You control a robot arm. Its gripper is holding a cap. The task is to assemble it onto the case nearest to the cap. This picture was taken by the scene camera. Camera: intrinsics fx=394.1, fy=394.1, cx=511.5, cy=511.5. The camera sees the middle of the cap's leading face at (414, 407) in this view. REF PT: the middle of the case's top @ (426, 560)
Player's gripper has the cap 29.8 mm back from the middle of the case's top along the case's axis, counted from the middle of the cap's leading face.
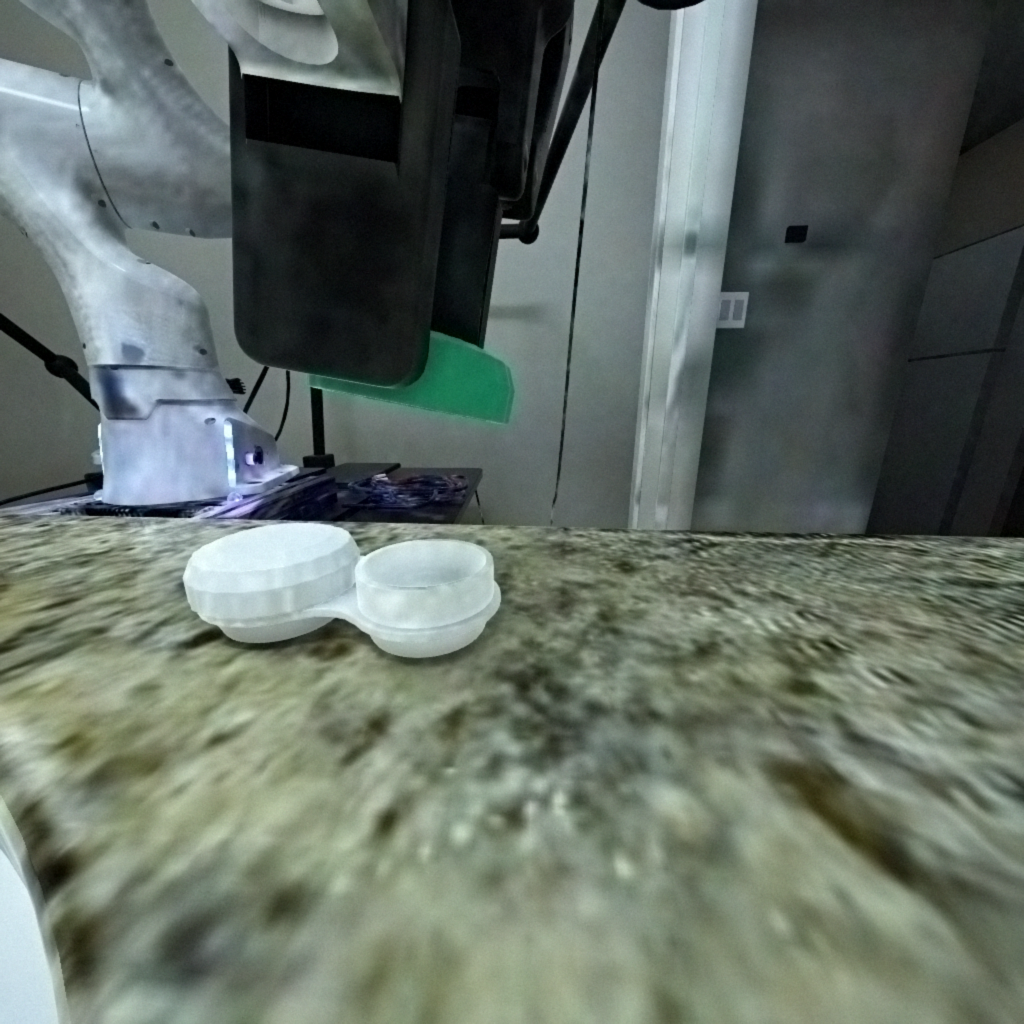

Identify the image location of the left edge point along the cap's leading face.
(308, 386)
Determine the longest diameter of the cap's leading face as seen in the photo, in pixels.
207 px
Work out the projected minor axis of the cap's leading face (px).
2 px
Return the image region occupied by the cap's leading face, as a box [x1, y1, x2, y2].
[305, 385, 508, 425]
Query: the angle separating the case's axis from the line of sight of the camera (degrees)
68°
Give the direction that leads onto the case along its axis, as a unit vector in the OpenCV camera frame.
[-0.01, 0.97, 0.26]
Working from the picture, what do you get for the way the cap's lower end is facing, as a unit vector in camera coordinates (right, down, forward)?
[-0.19, 0.96, 0.20]
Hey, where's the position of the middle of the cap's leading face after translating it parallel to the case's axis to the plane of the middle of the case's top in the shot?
(423, 573)
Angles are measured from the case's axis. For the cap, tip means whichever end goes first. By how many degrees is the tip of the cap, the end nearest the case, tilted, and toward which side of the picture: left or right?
11° to the left
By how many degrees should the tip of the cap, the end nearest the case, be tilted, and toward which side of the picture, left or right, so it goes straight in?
11° to the right
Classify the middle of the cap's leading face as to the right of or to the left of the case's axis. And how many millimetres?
left, 0.6 mm
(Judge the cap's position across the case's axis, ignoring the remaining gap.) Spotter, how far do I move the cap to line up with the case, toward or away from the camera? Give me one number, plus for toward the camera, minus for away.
-6.5 mm
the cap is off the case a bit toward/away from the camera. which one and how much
toward, 6.5 mm
